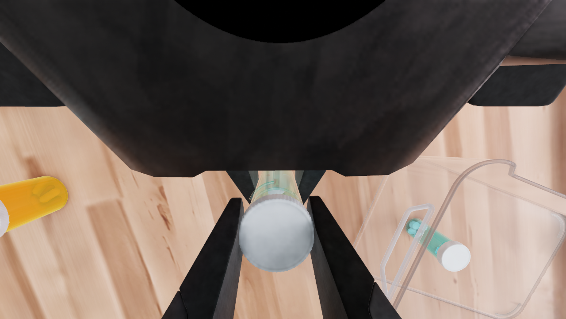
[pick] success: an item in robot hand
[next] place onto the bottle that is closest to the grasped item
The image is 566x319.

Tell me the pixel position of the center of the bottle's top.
(276, 215)
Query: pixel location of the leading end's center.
(276, 228)
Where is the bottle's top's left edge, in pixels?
(247, 215)
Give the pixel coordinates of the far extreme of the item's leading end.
(276, 262)
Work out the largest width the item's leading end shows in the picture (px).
72 px
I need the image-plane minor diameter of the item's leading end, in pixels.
69 px
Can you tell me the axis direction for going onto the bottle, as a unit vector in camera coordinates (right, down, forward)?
[-0.03, -0.16, 0.99]
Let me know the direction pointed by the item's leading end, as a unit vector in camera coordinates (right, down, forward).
[-0.05, -0.11, 0.99]
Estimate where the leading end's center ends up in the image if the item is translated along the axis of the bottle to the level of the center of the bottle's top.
(276, 219)
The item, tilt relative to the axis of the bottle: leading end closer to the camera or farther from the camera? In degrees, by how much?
Farther, 3 degrees
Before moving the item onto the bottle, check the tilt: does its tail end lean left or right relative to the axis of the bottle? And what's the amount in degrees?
Right, 1 degree
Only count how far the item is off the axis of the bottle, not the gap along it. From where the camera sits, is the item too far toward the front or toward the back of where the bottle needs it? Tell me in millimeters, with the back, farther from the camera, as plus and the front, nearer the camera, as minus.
+2 mm
